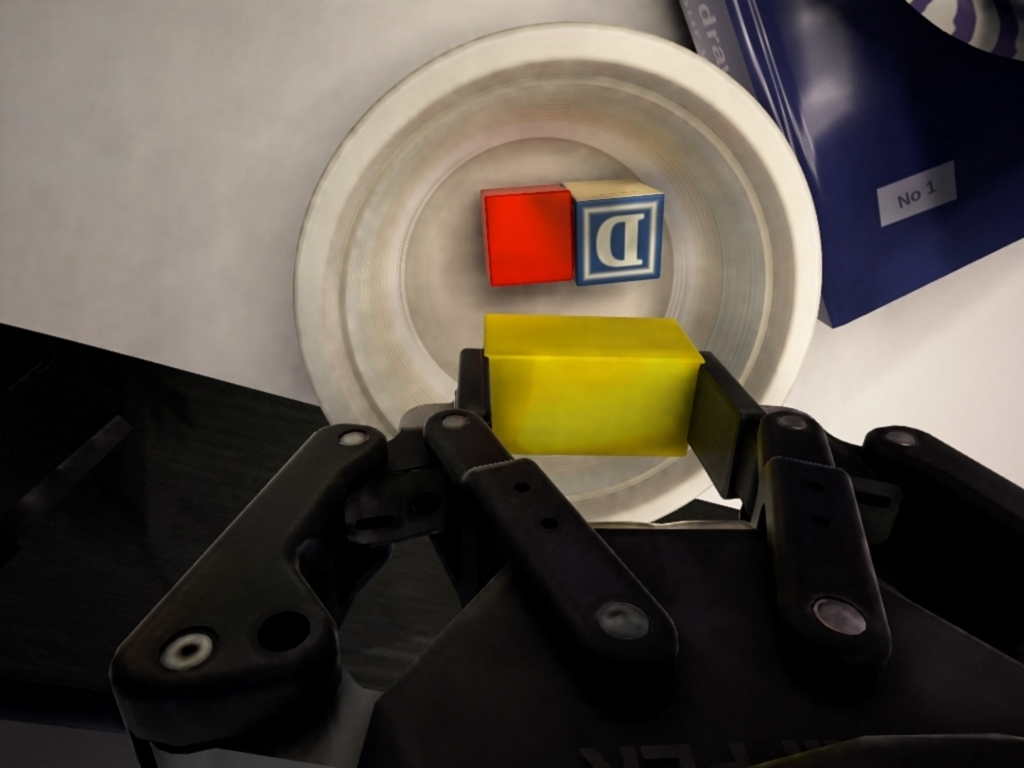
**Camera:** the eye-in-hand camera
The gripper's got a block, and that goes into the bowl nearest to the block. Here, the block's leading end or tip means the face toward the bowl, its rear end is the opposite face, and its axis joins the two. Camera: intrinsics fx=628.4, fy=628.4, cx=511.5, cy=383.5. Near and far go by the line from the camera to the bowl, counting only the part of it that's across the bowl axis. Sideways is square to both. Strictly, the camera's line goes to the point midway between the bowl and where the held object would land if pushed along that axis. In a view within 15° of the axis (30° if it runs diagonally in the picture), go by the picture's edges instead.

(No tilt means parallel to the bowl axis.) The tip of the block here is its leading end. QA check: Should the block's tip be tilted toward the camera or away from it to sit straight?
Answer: The tip should be tilted 3° away from the camera.
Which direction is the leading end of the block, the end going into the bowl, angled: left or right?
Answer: right
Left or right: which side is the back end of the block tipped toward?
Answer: Left
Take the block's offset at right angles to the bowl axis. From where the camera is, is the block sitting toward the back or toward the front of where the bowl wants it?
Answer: back
